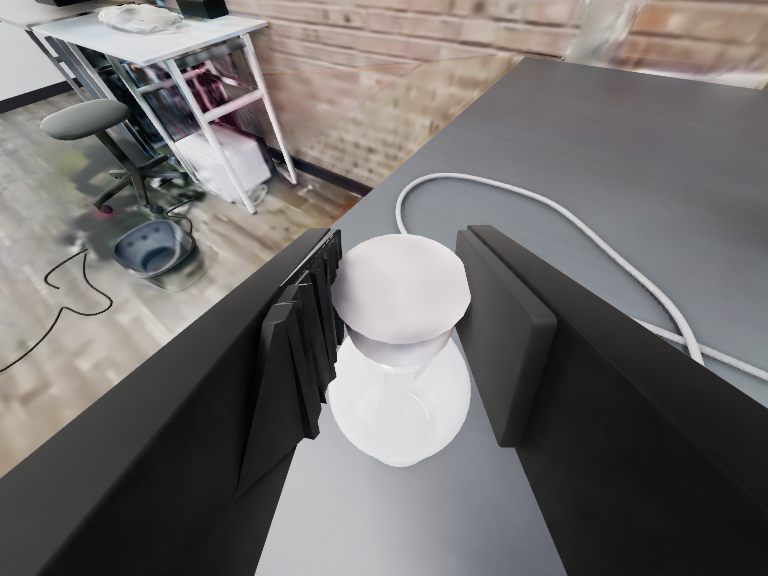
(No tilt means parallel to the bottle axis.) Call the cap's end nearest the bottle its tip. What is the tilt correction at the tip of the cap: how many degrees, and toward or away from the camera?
4° away from the camera

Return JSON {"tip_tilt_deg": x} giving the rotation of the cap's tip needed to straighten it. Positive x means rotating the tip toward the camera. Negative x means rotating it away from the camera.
{"tip_tilt_deg": -4}
